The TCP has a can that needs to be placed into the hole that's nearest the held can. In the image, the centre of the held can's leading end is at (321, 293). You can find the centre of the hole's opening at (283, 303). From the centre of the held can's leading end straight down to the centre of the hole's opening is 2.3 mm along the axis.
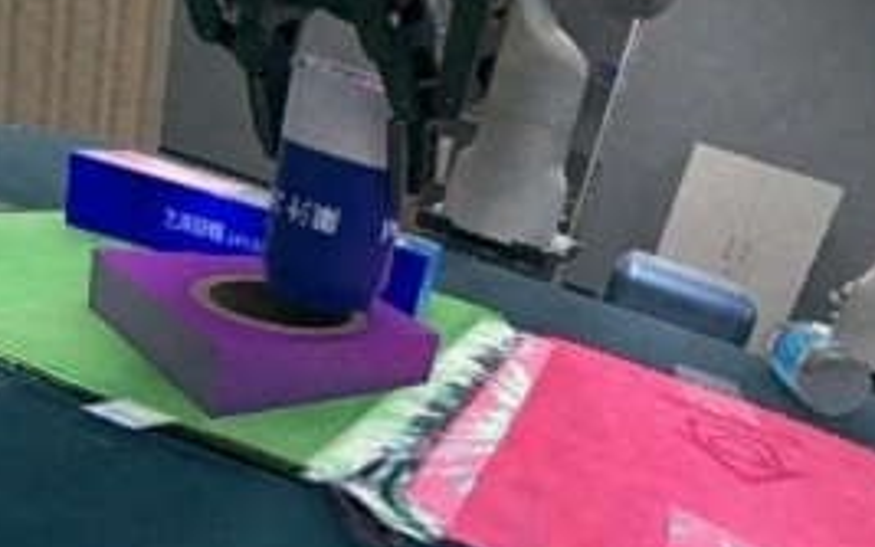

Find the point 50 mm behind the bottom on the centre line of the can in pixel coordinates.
(341, 189)

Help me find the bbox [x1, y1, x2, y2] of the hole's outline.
[208, 280, 352, 328]

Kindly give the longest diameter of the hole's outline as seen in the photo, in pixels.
146 px

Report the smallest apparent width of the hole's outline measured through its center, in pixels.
41 px

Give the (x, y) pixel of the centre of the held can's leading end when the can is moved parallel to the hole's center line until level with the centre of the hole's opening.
(320, 298)

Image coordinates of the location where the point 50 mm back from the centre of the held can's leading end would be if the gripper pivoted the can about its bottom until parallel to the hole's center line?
(341, 189)

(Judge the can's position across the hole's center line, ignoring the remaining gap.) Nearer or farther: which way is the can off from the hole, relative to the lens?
Farther

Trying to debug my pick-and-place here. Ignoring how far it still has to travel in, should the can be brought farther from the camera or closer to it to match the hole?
Closer

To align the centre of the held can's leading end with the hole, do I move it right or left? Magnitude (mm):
left, 15 mm

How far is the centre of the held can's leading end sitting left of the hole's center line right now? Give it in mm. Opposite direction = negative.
-15
